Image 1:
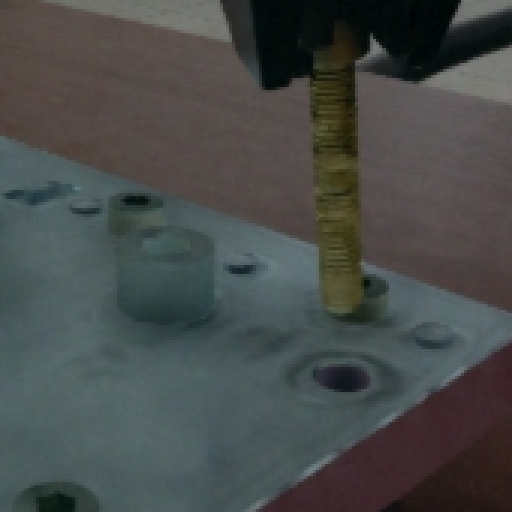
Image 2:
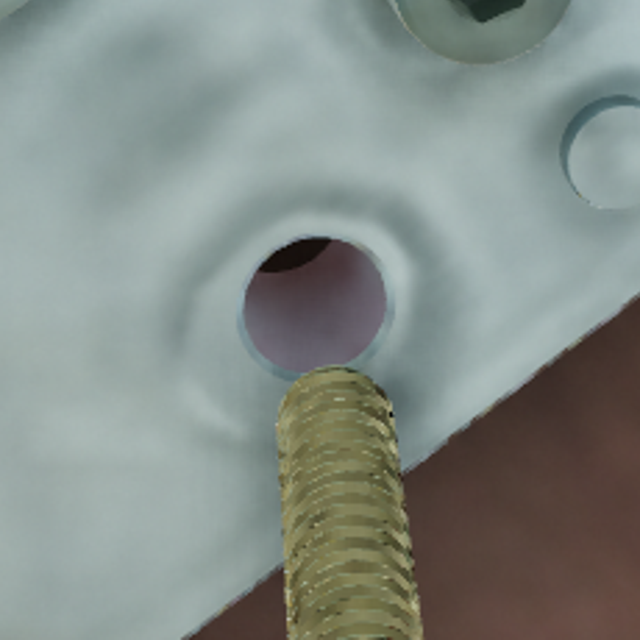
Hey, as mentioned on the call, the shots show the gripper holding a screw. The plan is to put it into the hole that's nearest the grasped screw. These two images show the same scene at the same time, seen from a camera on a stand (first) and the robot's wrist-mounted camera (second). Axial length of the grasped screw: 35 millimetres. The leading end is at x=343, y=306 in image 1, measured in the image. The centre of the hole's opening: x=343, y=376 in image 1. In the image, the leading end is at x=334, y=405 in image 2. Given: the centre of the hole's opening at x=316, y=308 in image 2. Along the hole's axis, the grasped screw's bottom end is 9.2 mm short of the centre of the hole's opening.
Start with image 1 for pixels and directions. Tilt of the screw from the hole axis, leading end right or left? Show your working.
Leading end at x=343, y=306
20 mm back along its center line: x=335, y=143
If it were straight, that would be at x=354, y=137
The difference has a component of 18.0 px left
At about 9.43 px/mm, that's 18.0 / 9.43 = 1.9 mm
Its rear end leans asin(1.9 / 20) = 5° that way, so its leading end points right
Answer: Right
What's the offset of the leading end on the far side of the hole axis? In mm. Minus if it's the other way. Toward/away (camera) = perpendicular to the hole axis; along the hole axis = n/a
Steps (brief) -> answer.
Image 1: leading end at x=343, y=306, hole at x=343, y=376
Image 2: leading end at x=334, y=405, hole at x=316, y=308
Let g be the gap along the axis, d the offset away from image 1's camera, and s the offset to the right in image 1
s ≈ -0.6 mm
In image 1 it looks 7.8 mm out along the axis: 0.88 g + 0.48 d = 7.8
In image 2 it looks 4.0 mm out along the axis: 0.43 g - 0.7 d + 0.57 s = 4.0
Solving: g = 9.2 mm, d = -0.6 mm
Answer: -0.6
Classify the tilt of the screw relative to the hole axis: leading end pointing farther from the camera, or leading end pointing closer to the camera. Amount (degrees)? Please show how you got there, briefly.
If it were straight, the screw would be seen about 64° from end-on
It's seen about 59° from end-on
Its rear end leans 64 - 59 = 5° closer to the camera, so its leading end points farther from the camera
Answer: Farther, 5 deg
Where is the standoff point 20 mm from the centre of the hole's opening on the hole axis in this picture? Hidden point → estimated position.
x=354, y=216
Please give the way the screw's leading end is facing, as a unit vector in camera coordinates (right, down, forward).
[0.06, 0.88, 0.47]
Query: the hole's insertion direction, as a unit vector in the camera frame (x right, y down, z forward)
[-0.04, 0.92, 0.39]
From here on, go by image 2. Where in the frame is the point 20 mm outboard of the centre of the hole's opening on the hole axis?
x=399, y=518
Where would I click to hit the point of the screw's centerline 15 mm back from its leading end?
x=352, y=604
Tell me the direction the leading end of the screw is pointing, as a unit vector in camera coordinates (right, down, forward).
[-0.07, -0.28, 0.96]
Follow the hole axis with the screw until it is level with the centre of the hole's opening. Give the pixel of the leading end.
x=300, y=317
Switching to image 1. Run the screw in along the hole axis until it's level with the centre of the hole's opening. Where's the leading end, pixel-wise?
x=338, y=378
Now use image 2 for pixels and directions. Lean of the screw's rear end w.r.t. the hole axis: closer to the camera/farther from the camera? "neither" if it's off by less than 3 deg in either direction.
neither
